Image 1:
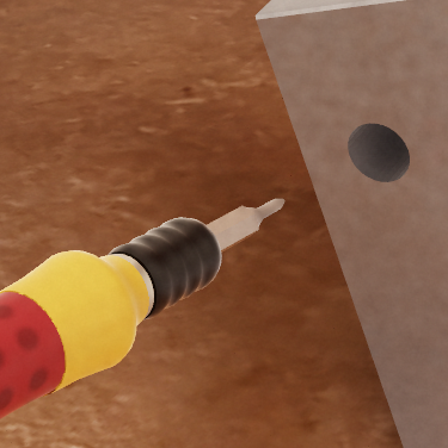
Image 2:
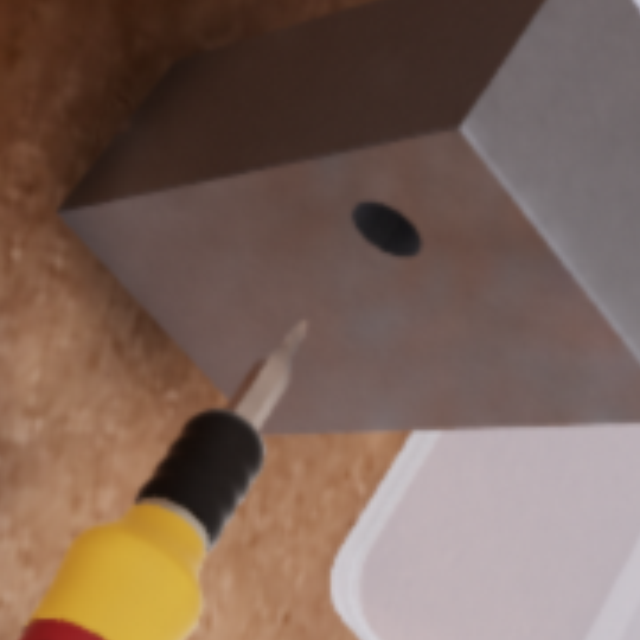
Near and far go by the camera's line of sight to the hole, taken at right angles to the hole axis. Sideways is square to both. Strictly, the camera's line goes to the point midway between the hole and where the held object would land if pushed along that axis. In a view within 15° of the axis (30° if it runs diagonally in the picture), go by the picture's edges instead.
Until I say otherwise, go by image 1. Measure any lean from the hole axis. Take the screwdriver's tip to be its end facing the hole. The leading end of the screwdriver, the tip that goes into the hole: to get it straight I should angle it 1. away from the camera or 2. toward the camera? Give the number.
2
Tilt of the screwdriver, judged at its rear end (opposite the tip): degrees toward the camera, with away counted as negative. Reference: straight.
2.8°
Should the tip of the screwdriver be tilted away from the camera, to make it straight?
No
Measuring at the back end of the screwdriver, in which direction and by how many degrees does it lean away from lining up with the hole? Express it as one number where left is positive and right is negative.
+12.6°
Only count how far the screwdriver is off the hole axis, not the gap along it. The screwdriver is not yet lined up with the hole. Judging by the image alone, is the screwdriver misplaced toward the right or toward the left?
Toward the left
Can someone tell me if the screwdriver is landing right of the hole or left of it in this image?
It's landing left of it.
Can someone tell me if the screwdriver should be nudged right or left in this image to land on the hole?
It should be nudged right.
